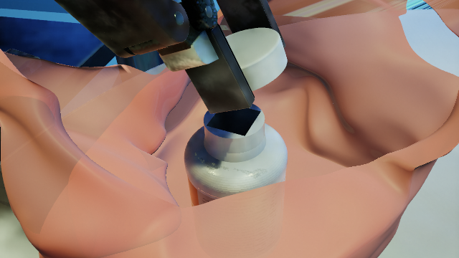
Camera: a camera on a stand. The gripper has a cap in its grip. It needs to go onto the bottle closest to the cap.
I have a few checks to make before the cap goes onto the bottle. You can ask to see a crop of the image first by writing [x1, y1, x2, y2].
[180, 40, 320, 180]
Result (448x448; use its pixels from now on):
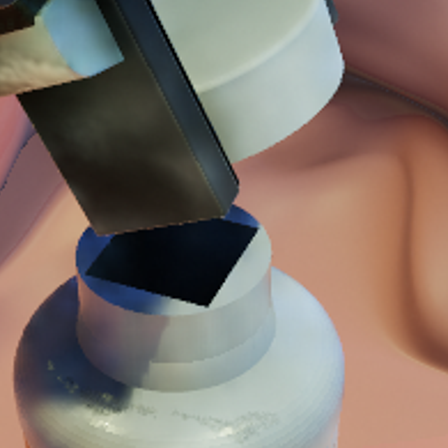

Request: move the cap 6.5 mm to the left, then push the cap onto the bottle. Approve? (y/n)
No. Swing the cap's back end 17.3° to the right and 4.9° nearer to the camera, pivoting on its lower end. Then make that move, and push it straight on.

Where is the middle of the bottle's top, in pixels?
(173, 250)

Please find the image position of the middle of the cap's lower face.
(211, 100)

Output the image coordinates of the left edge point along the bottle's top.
(74, 253)

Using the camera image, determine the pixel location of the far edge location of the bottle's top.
(172, 192)

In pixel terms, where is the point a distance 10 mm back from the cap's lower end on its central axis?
(189, 41)

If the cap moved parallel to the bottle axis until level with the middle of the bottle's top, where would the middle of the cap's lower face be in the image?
(214, 250)

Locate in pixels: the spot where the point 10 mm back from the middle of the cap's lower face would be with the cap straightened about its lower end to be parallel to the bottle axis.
(210, 40)
